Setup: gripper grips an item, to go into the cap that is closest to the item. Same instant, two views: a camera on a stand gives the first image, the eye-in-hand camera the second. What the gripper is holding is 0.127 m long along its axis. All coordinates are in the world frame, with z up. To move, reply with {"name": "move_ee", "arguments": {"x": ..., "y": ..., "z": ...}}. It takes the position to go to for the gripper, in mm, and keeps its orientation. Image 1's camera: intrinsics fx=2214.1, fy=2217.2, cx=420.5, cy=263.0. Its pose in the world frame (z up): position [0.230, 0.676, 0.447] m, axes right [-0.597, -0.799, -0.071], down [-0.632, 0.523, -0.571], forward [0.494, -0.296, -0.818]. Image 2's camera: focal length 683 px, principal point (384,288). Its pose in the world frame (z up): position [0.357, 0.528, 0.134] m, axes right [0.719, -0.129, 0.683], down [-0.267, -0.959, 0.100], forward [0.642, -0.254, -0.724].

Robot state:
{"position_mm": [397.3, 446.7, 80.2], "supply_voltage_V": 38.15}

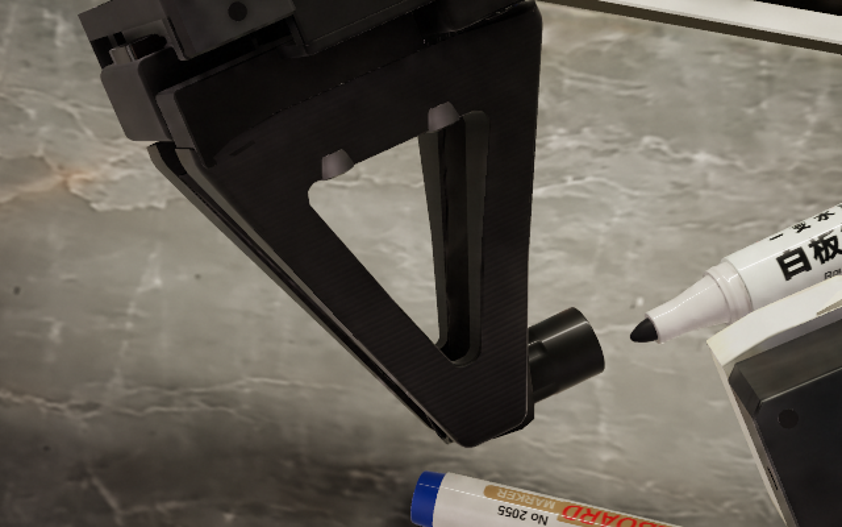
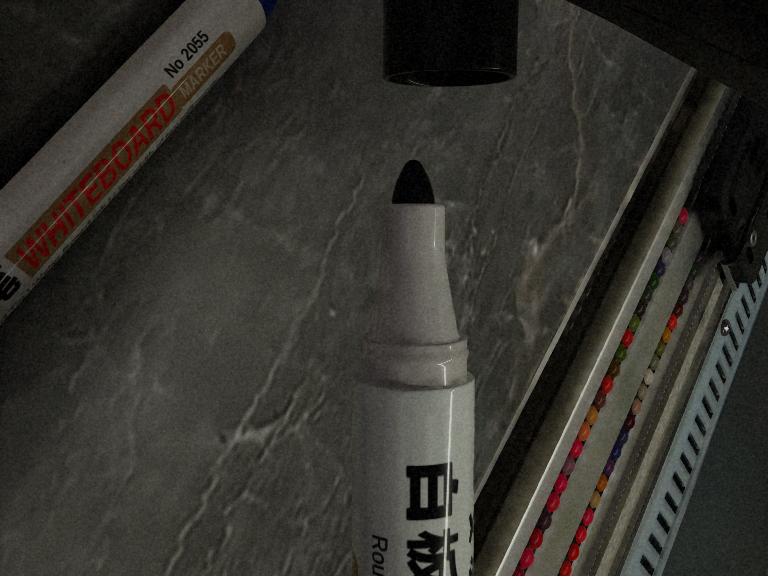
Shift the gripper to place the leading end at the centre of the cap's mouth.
{"name": "move_ee", "arguments": {"x": 401.1, "y": 454.5, "z": 83.1}}
